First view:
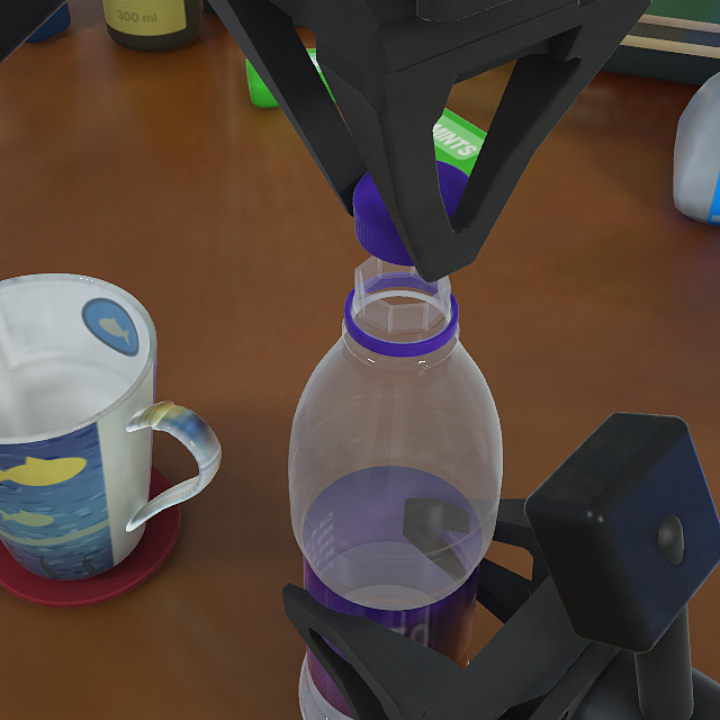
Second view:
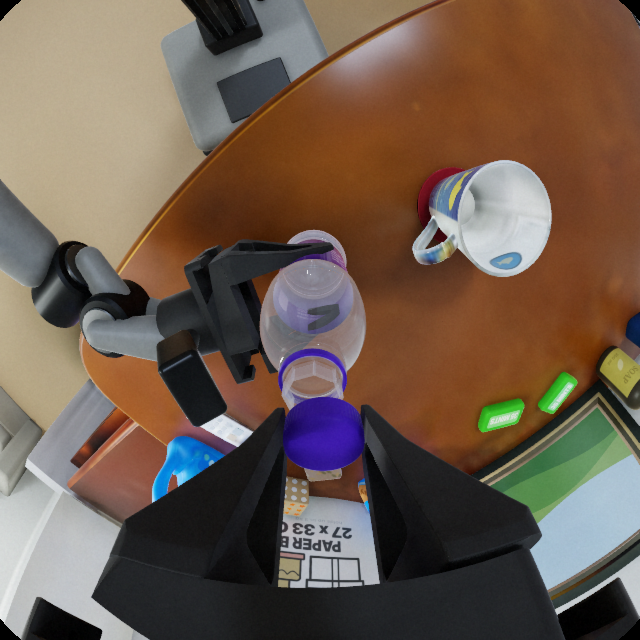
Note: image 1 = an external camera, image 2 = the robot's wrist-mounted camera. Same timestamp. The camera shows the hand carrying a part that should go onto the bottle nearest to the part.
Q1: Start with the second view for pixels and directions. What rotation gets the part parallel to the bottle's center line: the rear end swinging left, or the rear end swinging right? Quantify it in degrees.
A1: Left, 0.1°
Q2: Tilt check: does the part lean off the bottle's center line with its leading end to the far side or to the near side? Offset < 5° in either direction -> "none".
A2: none
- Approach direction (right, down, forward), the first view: [-0.01, 0.73, 0.69]
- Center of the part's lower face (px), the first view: [415, 228]
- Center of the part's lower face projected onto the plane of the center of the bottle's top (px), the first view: [413, 261]
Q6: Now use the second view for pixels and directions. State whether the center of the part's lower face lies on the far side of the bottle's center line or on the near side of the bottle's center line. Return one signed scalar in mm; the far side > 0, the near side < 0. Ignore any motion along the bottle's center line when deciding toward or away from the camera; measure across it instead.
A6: 5.9
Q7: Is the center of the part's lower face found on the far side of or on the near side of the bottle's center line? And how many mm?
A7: Far side, 5.9 mm
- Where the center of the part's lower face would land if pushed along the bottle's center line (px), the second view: [322, 408]
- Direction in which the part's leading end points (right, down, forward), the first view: [0.03, 0.71, 0.71]
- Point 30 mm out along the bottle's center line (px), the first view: [407, 175]
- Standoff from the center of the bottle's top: 10.2 mm
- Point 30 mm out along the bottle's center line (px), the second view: [312, 457]
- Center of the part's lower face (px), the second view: [323, 426]
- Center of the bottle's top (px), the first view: [402, 277]
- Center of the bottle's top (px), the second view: [312, 397]
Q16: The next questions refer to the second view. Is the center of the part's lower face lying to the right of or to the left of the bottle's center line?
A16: Right
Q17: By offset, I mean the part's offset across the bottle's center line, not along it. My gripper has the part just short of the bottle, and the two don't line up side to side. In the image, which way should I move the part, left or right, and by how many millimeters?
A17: Left, 4.0 mm
